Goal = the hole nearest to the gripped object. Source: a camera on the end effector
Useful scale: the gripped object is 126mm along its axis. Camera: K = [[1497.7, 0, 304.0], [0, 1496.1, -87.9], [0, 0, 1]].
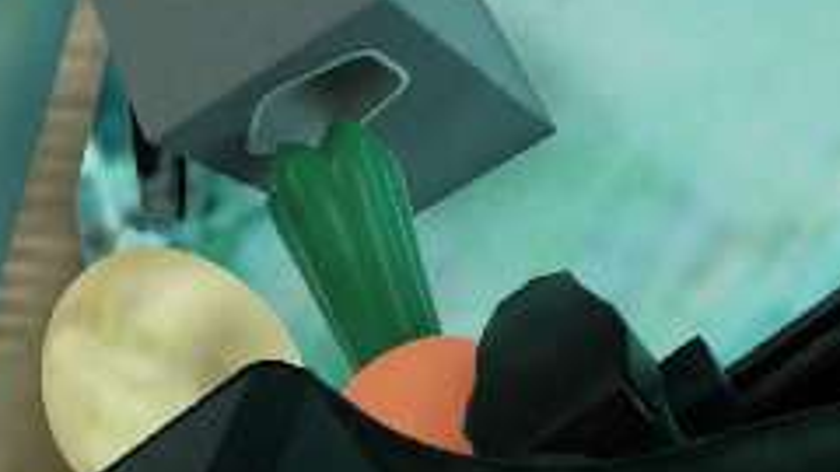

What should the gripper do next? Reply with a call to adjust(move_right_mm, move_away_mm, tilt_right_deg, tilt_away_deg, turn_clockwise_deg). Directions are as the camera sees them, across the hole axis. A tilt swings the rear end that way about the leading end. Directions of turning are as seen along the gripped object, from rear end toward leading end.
adjust(3.4, 0.3, 0, 10, 0)
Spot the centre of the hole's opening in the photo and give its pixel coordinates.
(326, 105)
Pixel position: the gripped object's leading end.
(318, 152)
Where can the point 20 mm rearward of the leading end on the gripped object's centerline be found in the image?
(375, 282)
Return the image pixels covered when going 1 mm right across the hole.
7.7
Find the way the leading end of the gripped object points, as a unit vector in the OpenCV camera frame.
[-0.33, -0.67, 0.67]
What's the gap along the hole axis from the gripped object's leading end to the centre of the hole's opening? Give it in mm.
5.6 mm
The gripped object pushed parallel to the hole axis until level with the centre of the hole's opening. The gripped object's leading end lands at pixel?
(301, 115)
